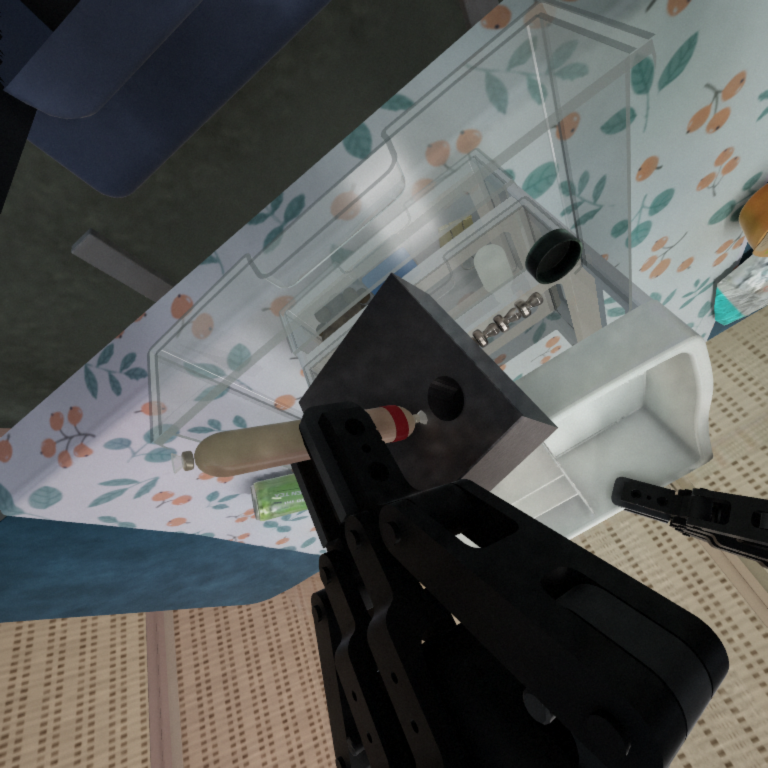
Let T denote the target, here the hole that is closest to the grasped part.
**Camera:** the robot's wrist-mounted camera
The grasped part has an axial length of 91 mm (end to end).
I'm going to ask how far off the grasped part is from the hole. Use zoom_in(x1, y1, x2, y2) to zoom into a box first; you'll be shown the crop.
zoom_in(350, 330, 500, 480)
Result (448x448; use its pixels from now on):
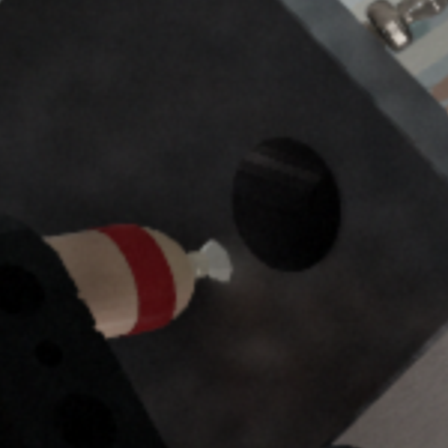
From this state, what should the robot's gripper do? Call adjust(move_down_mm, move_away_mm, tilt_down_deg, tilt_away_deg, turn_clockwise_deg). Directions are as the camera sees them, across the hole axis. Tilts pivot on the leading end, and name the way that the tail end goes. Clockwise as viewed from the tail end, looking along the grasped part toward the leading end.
adjust(-9.6, -7.5, -19, -9, 0)
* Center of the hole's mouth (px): (283, 203)
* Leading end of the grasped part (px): (217, 260)
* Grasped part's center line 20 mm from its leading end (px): (96, 282)
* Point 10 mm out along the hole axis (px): (238, 189)
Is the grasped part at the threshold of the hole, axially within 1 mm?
Yes
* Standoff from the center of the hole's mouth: 1.0 mm
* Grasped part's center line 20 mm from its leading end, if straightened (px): (118, 237)
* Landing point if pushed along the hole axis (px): (222, 261)
